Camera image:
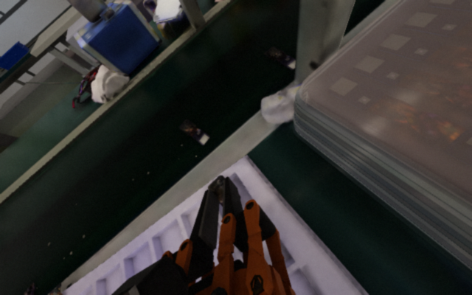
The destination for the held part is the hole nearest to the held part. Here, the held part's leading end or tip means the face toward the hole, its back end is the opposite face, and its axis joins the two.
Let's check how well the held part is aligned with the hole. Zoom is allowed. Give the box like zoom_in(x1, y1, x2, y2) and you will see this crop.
zoom_in(180, 140, 300, 260)
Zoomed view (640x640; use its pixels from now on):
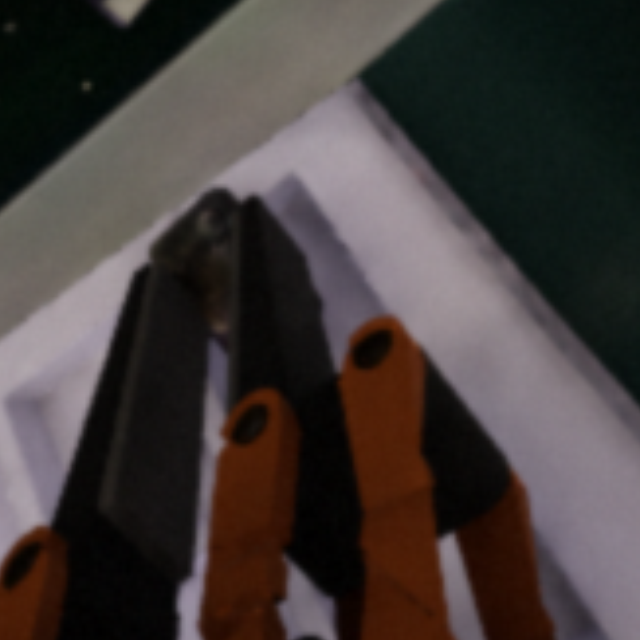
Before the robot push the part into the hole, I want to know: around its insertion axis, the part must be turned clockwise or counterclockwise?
Clockwise
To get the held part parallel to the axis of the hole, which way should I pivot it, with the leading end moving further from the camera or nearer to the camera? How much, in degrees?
12.6° nearer
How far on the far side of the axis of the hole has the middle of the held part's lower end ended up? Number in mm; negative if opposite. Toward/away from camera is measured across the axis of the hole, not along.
7
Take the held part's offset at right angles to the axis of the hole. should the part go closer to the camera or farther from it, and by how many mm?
closer to the camera, 7 mm
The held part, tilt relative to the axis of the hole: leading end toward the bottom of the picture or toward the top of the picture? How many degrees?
17.4° up
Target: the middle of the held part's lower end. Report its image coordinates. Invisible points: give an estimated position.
[235, 278]
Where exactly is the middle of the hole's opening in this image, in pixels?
[277, 314]
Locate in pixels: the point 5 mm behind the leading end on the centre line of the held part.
[230, 284]
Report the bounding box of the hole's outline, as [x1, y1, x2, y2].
[156, 169, 420, 481]
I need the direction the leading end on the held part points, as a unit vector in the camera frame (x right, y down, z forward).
[0.16, 0.06, 0.99]
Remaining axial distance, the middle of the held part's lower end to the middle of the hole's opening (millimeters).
Unclear from this far: about 0 to 20 mm. A closer look would help.
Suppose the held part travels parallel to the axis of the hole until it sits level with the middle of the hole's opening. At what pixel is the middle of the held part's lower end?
[256, 282]
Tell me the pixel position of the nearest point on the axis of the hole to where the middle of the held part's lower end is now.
[257, 312]
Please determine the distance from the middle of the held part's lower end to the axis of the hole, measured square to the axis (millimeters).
10
